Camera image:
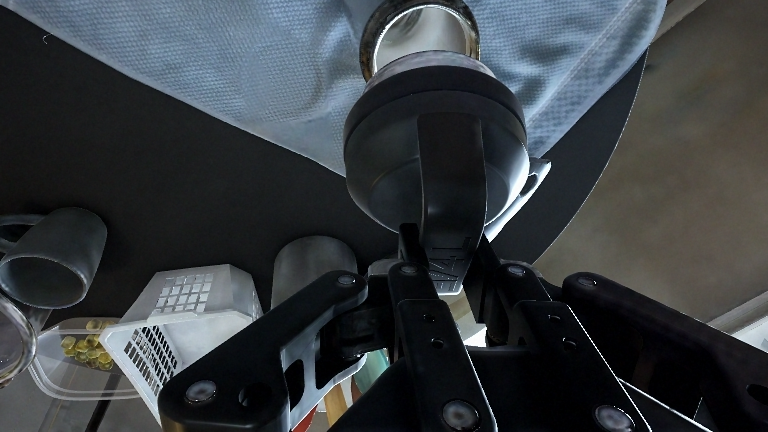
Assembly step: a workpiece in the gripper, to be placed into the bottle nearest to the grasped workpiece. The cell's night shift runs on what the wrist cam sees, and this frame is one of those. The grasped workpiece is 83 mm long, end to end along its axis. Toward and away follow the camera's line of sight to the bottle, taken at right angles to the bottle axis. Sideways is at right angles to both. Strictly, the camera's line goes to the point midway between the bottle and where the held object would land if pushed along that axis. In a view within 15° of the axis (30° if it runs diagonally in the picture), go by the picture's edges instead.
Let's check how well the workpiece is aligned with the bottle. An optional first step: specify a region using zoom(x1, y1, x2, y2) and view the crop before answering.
zoom(220, 0, 640, 420)
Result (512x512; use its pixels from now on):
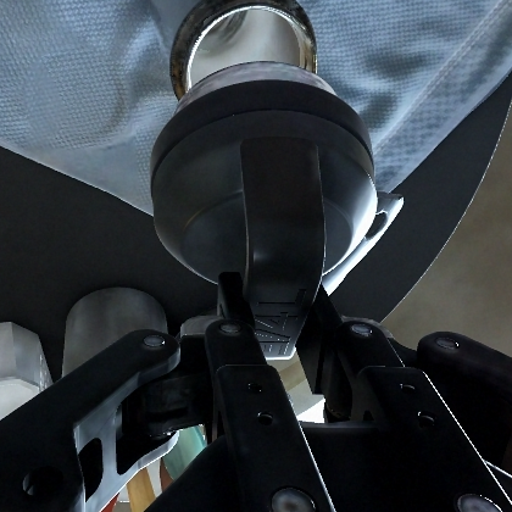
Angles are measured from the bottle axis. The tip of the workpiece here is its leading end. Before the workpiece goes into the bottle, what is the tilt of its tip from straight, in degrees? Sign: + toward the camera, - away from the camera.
+9°
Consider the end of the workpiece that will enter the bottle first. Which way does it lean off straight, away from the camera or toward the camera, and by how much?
Toward the camera, 9°
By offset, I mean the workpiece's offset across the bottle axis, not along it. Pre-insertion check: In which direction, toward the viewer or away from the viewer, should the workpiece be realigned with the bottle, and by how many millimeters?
Away from the viewer, 20 mm
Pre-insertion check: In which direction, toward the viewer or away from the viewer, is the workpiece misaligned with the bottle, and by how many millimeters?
Toward the viewer, 20 mm
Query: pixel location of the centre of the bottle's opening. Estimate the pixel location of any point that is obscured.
(251, 77)
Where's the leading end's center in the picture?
(255, 138)
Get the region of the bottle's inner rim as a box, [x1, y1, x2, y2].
[188, 7, 314, 137]
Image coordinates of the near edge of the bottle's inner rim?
(218, 20)
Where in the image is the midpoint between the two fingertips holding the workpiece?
(264, 299)
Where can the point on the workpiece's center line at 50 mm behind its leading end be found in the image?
(265, 241)
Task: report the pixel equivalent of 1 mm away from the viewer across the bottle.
1.7
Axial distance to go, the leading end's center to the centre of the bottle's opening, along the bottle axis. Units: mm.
96 mm
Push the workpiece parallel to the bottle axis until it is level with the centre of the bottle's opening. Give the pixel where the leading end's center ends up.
(212, 60)
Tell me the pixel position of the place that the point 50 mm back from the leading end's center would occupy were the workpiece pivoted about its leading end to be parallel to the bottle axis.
(293, 207)
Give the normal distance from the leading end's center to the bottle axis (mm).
24 mm
